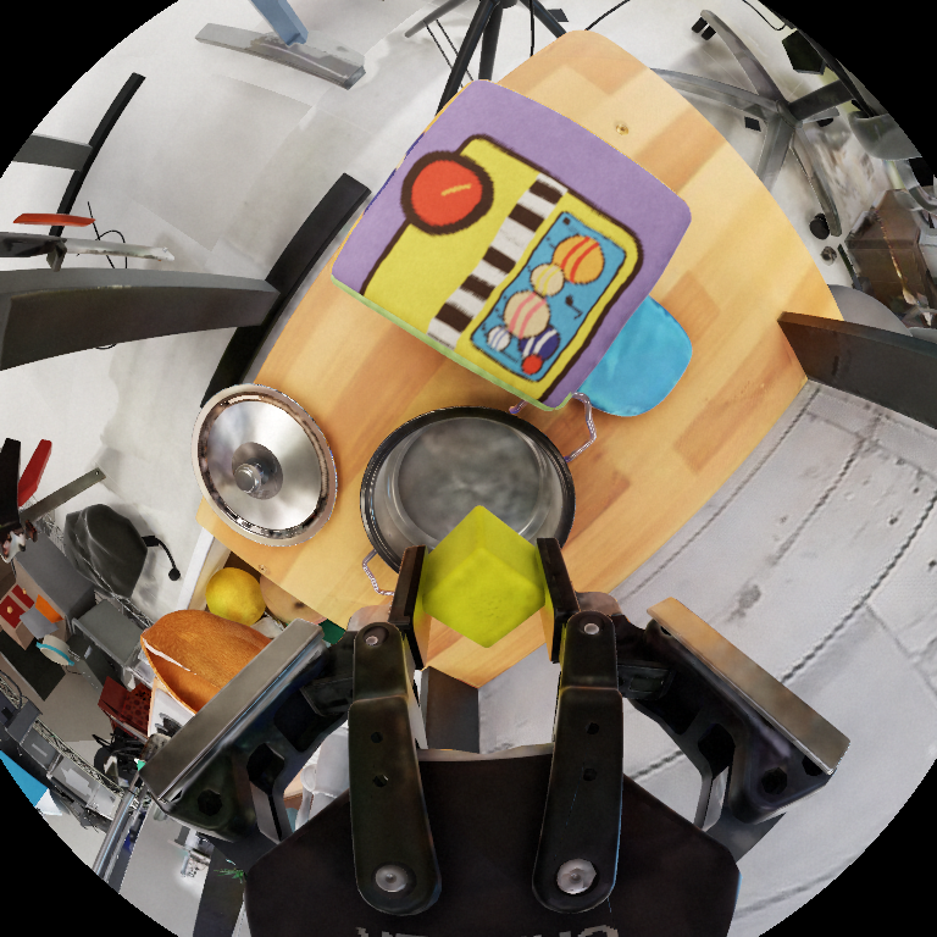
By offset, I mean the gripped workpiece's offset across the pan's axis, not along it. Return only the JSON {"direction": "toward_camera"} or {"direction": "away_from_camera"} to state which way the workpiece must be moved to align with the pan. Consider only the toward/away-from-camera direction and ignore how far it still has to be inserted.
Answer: {"direction": "away_from_camera"}
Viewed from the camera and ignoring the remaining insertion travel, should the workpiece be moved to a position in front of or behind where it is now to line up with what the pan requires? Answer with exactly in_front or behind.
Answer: behind
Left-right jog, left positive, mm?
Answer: 6 mm
